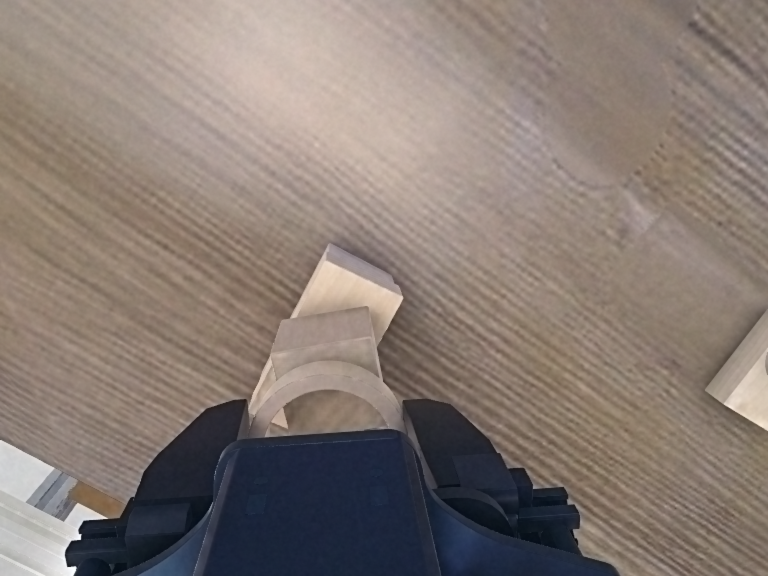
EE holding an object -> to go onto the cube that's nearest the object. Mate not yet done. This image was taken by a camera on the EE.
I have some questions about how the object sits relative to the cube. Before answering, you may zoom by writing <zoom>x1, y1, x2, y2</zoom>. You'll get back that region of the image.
<zoom>230, 300, 500, 570</zoom>
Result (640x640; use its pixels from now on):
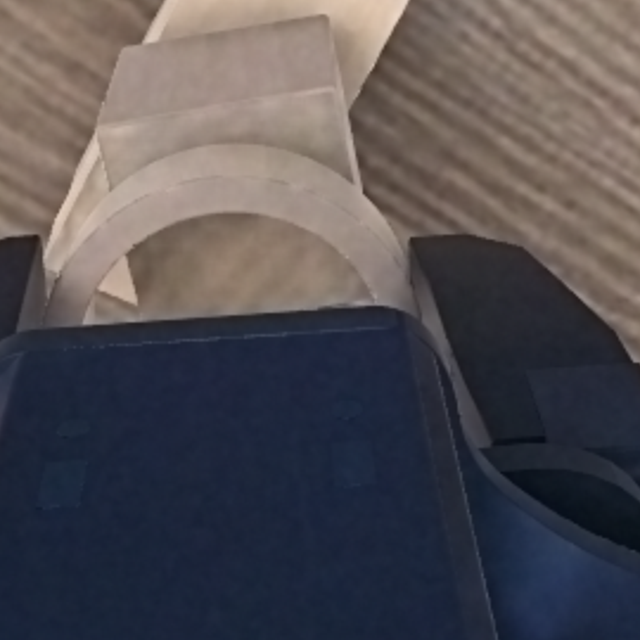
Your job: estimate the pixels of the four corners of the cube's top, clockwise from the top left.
(91, 125), (340, 83), (377, 301), (139, 342)
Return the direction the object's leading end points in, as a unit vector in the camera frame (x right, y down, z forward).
[-0.07, -0.11, 0.99]
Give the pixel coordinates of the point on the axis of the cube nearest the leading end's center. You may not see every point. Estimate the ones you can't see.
(236, 240)
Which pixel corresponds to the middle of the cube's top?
(238, 215)
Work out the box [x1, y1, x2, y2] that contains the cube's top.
[91, 83, 377, 342]
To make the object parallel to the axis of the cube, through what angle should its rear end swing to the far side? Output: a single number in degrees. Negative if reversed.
8
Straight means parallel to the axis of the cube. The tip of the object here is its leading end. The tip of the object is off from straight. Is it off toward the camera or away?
away
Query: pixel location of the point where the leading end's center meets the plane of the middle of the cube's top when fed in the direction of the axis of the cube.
(238, 286)
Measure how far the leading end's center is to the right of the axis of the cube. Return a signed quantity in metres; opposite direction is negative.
0.0005
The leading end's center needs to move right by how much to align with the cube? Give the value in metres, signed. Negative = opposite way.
-0.0005
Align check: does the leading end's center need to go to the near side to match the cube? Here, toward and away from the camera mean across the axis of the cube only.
Yes
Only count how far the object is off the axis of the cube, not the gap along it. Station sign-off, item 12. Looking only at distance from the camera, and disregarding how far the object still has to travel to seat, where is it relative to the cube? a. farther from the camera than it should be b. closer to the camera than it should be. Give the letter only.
a
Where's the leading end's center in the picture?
(237, 314)
